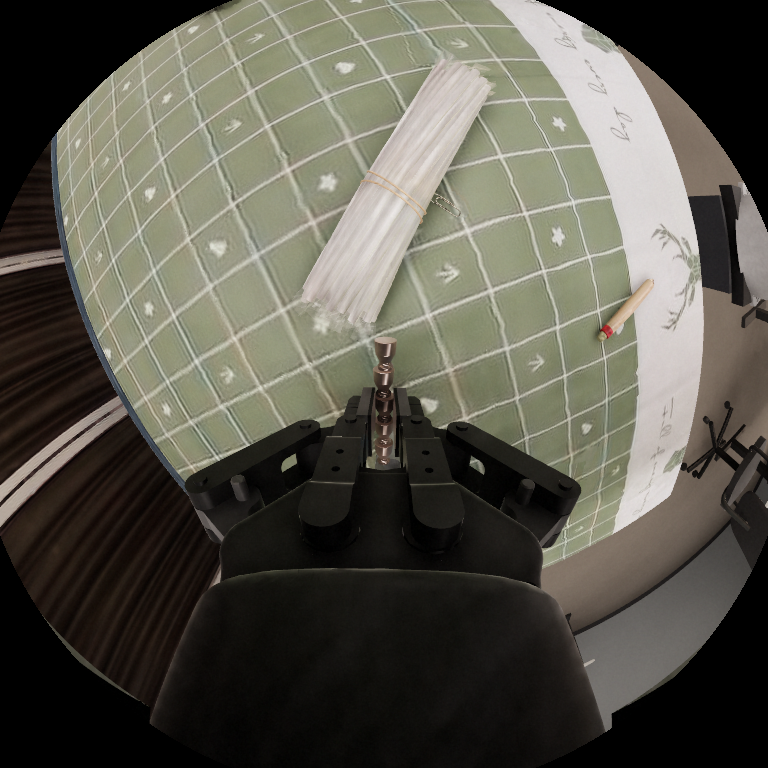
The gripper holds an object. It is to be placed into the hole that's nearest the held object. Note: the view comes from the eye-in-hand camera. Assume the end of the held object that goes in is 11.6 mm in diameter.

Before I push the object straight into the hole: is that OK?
Not yet. Swing the object's back end 4.5° right and 2.7° farther from the camera, pivoting on its leading end. Shift the object 5.6 mm right and 2.4 mm farther from the camera. Then push it straight in.
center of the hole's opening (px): (391, 464)
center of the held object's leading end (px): (383, 461)
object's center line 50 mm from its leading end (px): (384, 391)
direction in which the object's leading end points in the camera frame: [-0.01, 0.90, 0.43]
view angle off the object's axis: 49.0°
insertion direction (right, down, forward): [-0.09, 0.92, 0.39]
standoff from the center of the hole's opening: 3.7 mm
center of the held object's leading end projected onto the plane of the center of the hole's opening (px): (383, 465)
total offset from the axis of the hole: 6.1 mm
